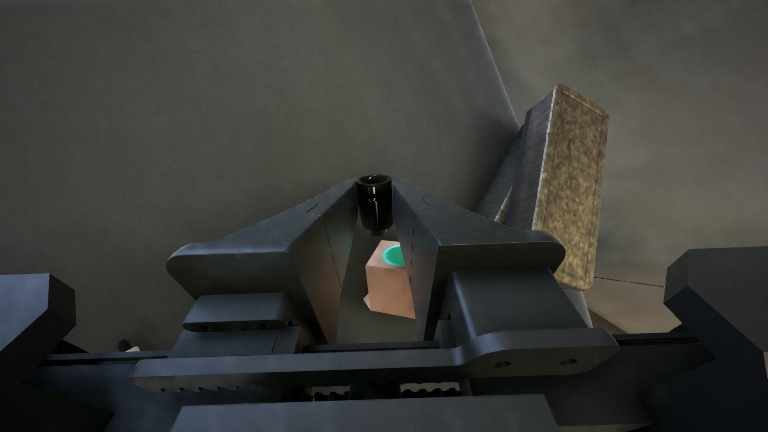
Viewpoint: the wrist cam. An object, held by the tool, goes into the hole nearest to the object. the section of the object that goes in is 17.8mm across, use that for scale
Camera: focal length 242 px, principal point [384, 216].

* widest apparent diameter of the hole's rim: 32 px
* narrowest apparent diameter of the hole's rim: 18 px
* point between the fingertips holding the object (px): [376, 184]
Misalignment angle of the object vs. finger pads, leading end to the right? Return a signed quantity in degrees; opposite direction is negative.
1
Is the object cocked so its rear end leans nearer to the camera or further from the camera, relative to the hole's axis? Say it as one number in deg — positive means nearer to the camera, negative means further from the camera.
1
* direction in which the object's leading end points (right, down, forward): [0.06, 0.90, 0.42]
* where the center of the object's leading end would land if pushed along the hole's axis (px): [380, 258]
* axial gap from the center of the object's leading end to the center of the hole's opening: 16.8 mm
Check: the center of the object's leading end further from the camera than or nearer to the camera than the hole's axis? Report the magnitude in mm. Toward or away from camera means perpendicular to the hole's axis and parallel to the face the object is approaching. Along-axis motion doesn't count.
2.6 mm nearer
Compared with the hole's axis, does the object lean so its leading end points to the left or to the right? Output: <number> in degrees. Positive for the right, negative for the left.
0
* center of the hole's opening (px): [401, 254]
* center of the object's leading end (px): [378, 232]
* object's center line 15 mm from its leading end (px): [376, 206]
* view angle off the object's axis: 61 deg
